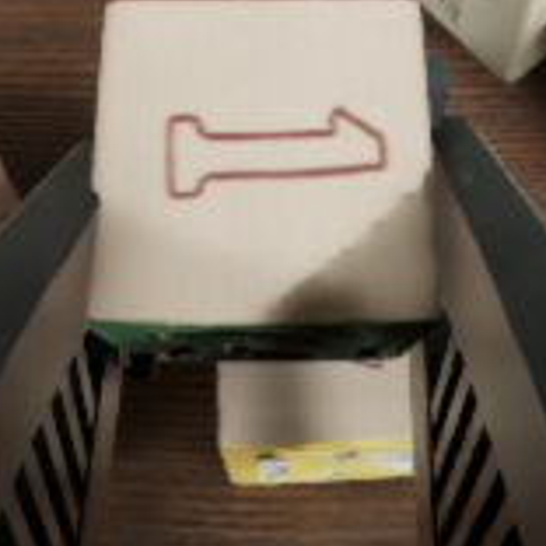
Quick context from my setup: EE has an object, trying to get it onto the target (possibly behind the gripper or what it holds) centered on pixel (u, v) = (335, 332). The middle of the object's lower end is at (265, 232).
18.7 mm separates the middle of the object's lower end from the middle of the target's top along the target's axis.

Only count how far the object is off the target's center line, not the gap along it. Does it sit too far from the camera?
Yes.
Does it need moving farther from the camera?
No.
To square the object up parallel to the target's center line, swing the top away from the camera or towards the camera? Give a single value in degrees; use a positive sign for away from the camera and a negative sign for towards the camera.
11
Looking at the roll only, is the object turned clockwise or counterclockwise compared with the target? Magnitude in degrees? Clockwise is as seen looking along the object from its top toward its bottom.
clockwise, 2°
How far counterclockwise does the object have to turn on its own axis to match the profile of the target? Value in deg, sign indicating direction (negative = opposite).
2
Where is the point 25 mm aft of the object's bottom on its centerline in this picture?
(262, 168)
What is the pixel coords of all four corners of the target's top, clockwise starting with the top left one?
(216, 232), (437, 221), (463, 435), (219, 450)
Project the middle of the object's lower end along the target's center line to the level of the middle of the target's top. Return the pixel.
(268, 289)
